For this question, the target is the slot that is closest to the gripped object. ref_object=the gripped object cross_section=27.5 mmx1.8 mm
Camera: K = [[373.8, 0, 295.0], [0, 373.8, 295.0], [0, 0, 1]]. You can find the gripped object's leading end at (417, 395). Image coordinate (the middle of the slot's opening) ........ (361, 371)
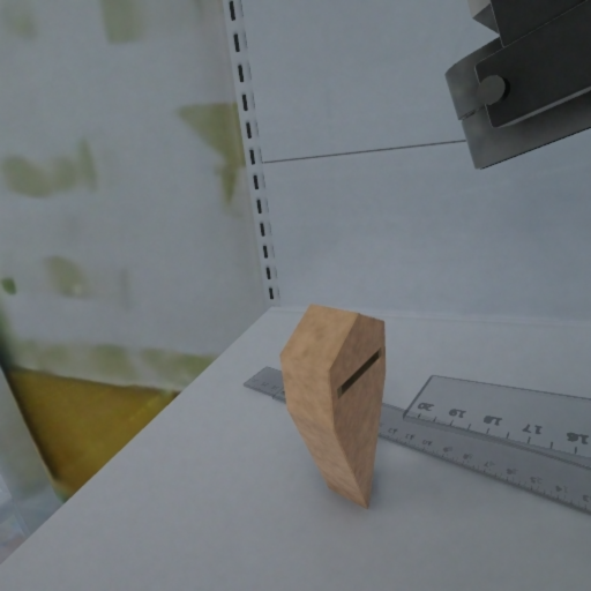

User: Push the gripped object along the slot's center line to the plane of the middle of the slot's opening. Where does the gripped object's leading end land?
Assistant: (356, 376)

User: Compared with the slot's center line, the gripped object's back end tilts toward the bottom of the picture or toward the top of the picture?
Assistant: Up

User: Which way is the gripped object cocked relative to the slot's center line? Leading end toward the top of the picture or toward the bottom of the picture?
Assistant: Down

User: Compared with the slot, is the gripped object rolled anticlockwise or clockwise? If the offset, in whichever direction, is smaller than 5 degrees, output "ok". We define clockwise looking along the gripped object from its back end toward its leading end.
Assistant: ok

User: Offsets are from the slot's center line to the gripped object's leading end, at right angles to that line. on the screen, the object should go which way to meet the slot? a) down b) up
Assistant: b

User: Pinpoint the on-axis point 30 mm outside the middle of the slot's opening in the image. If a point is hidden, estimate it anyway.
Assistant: (438, 393)

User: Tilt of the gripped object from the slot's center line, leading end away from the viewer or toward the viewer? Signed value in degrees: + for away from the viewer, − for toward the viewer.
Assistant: 5

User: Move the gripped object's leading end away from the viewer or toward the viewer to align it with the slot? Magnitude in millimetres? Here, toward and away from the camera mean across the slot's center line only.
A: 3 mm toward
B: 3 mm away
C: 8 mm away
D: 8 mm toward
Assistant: B

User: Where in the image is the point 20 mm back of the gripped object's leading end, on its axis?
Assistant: (479, 407)
